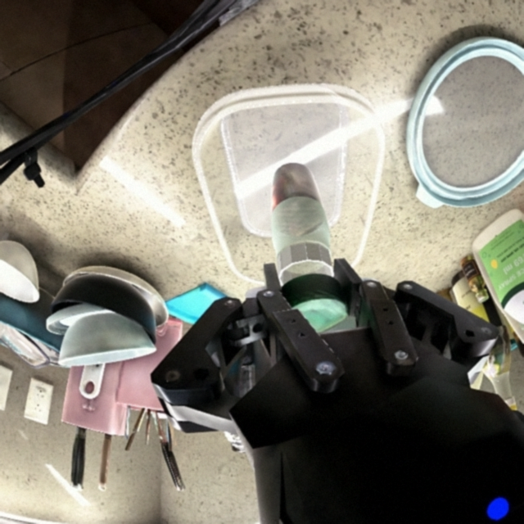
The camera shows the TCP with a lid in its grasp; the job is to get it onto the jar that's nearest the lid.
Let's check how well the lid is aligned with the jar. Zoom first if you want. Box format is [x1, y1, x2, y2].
[240, 240, 350, 350]
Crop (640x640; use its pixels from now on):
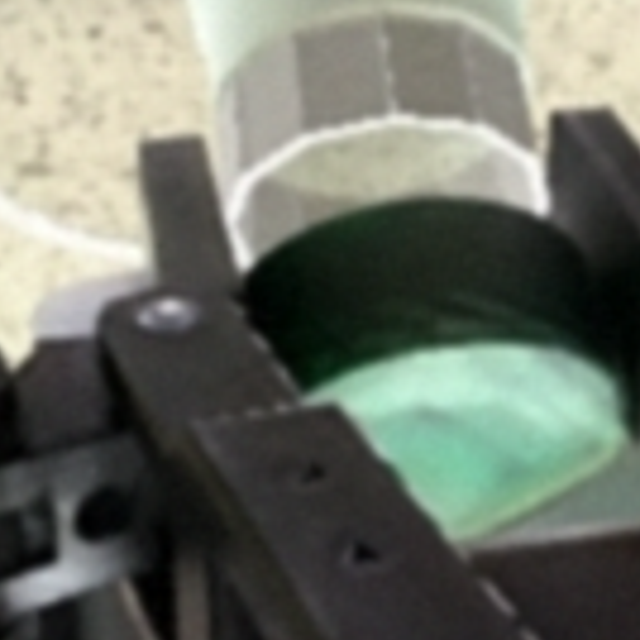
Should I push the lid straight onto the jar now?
Not yet. Swing the lid's rear end 4.4° left and 6.0° away from the camera, pivoting on its leading end. Then push it straight on.
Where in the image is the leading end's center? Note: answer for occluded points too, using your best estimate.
(402, 324)
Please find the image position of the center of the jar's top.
(387, 216)
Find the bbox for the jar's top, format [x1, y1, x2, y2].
[225, 116, 547, 301]
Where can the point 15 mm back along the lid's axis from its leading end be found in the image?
(428, 444)
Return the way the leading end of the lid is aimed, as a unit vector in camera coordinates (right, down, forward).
[-0.07, -0.72, 0.69]
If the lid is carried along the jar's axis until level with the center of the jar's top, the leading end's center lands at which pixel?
(389, 218)
